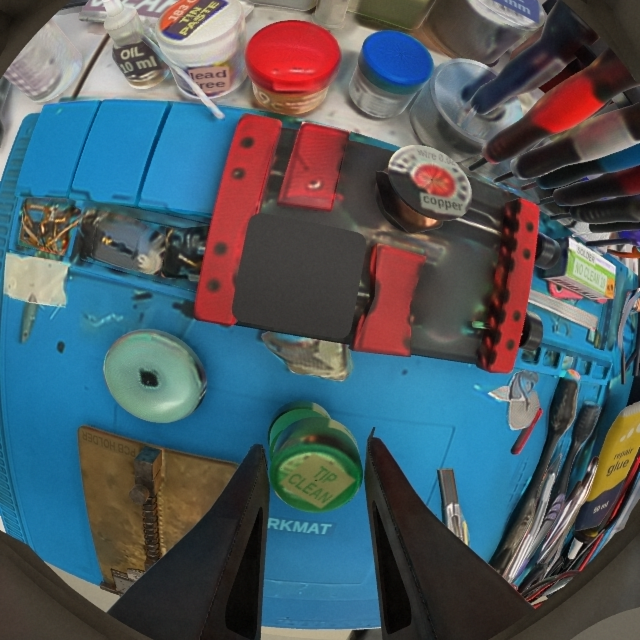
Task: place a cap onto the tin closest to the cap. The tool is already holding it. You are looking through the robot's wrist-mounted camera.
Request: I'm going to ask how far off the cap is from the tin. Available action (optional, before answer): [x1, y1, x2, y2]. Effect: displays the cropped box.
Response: [230, 360, 380, 510]
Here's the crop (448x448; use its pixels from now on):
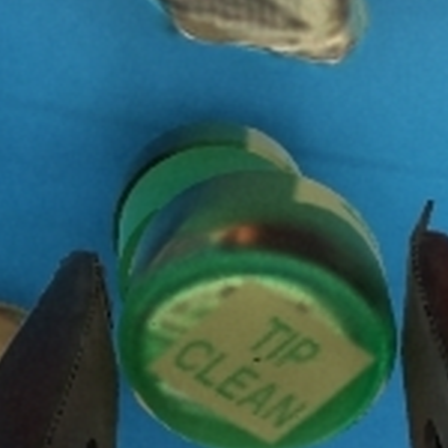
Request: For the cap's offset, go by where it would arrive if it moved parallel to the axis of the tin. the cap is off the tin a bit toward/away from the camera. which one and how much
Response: toward, 1.6 mm
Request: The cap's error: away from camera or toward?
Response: Toward the camera.
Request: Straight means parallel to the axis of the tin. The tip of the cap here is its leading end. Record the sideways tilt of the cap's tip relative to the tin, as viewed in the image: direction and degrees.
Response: Right, 7°
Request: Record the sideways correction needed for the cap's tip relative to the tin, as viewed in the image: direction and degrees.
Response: Left, 7°
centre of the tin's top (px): (223, 280)
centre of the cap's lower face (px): (258, 282)
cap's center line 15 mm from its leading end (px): (257, 349)
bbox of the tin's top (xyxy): [117, 185, 328, 367]
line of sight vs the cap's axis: 29 deg
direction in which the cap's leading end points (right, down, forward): [0.00, -0.10, 1.00]
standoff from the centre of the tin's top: 4.9 mm
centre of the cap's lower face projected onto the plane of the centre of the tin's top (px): (253, 264)
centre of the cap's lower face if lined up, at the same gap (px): (226, 299)
